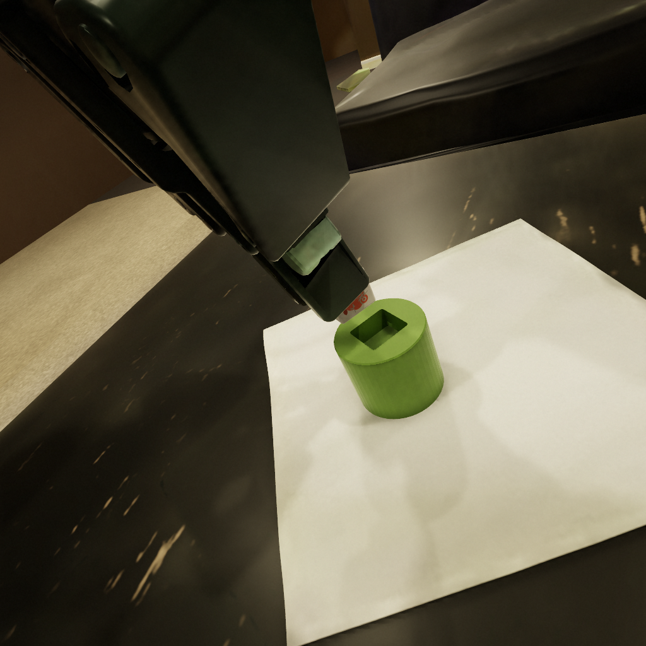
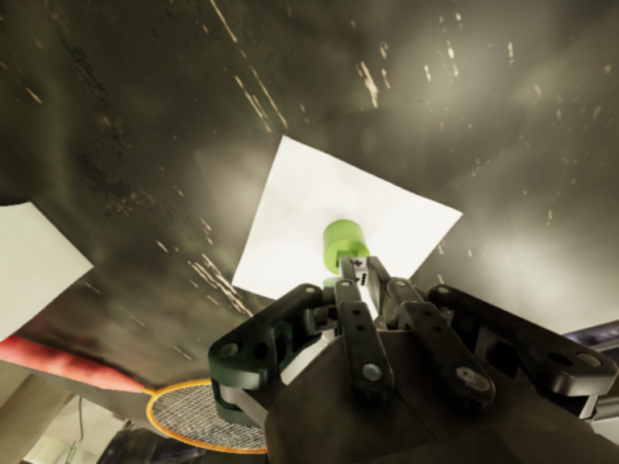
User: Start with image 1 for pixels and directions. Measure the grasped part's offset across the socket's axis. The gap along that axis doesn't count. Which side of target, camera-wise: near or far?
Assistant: Far.
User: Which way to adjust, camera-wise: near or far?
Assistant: Near.
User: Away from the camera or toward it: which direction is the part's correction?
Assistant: Toward the camera.
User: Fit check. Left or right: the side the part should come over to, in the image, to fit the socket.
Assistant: Right
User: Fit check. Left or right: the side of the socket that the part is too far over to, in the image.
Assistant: Left
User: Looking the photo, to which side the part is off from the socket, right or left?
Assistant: Left
